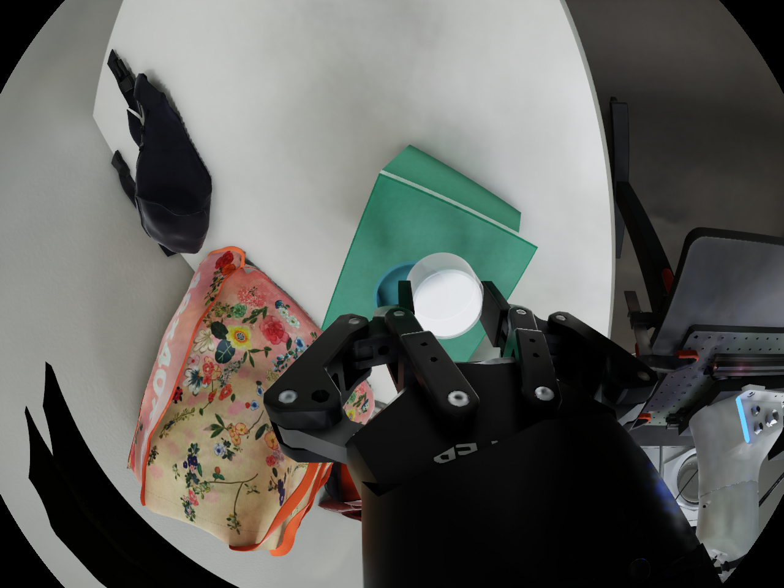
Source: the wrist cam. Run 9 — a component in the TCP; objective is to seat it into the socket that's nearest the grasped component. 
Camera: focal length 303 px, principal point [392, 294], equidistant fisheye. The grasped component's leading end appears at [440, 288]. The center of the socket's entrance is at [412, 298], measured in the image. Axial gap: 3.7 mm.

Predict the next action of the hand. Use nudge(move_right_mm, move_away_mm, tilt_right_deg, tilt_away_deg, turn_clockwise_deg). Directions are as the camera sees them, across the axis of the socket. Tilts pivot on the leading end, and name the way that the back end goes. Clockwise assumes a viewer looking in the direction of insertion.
nudge(-19.0, 5.0, -1, 5, 0)
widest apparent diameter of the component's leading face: 72 px
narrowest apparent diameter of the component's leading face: 66 px
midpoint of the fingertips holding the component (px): [444, 295]
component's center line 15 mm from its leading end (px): [444, 297]
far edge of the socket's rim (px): [419, 328]
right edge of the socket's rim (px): [448, 290]
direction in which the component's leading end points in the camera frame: [0.00, -0.37, 0.93]
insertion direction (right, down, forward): [0.01, -0.45, 0.90]
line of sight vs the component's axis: 22°
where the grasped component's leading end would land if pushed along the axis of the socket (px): [440, 285]
